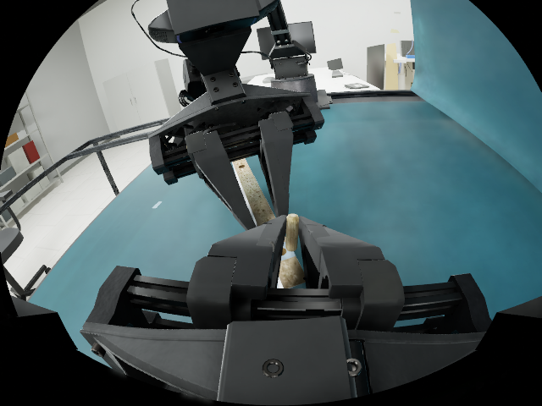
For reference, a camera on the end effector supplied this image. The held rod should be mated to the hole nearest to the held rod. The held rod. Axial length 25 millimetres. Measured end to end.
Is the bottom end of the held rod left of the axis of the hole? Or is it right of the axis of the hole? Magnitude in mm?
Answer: Right, 7.4 mm
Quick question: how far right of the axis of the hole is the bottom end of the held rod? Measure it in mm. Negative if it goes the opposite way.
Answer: 7.4
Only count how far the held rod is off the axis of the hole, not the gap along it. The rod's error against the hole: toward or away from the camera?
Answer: Toward
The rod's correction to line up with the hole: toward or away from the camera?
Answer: Away
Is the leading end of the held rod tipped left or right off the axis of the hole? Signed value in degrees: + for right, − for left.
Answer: -10.8
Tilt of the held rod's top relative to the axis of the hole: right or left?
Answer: Right
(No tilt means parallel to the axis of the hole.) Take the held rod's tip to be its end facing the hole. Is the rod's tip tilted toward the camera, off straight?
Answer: Yes.
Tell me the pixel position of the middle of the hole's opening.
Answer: [280, 251]
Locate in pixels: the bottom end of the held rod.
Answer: [291, 249]
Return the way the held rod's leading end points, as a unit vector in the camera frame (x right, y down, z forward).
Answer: [-0.01, 0.93, 0.36]
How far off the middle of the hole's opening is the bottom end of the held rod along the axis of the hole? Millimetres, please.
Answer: 4.7 mm
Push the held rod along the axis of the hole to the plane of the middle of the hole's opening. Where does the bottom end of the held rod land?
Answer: [292, 254]
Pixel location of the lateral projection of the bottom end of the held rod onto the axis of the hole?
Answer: [279, 247]
